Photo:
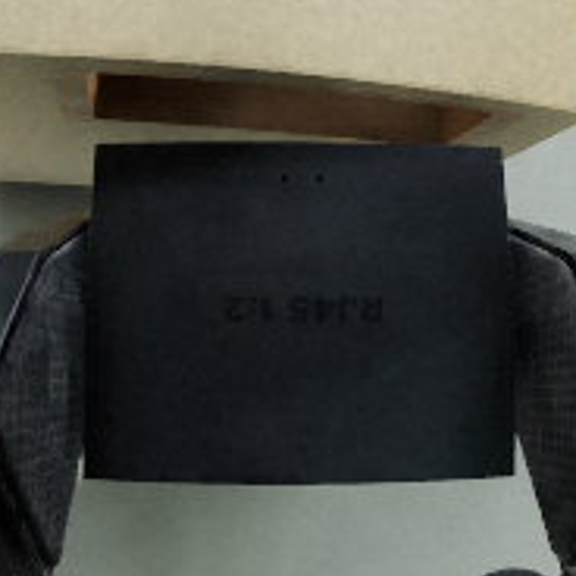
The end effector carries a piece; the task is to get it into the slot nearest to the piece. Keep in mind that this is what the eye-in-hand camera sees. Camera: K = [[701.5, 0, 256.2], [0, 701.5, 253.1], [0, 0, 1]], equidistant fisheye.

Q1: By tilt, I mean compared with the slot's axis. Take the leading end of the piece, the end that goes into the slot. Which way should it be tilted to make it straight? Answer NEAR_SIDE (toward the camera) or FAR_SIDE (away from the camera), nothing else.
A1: NEAR_SIDE

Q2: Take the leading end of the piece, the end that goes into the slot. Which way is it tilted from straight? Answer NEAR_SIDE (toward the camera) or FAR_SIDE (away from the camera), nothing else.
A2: FAR_SIDE

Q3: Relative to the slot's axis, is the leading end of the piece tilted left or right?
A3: Left

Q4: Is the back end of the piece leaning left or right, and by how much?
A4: Right, 2°

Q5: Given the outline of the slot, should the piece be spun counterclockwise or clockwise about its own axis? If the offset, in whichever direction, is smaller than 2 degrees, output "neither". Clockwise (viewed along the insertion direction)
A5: Clockwise

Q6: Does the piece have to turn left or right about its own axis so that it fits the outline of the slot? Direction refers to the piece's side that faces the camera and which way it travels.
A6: Right

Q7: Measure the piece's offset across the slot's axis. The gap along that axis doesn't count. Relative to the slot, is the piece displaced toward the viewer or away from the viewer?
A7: Away from the viewer

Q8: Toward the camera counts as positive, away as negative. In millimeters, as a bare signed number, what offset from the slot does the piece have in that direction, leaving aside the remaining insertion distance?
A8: -2.6

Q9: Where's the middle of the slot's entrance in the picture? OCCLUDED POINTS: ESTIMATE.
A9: [288, 112]

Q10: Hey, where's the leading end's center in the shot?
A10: [298, 163]

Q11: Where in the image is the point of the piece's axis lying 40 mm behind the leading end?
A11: [299, 444]

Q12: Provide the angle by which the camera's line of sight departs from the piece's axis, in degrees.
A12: 72 degrees

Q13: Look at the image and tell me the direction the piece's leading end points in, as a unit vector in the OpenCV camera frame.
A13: [0.01, -0.98, 0.19]

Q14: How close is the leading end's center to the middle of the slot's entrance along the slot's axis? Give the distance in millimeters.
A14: 6.8 mm

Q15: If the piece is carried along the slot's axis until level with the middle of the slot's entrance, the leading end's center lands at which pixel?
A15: [299, 118]

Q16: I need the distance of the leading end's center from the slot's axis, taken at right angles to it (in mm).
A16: 3.1 mm
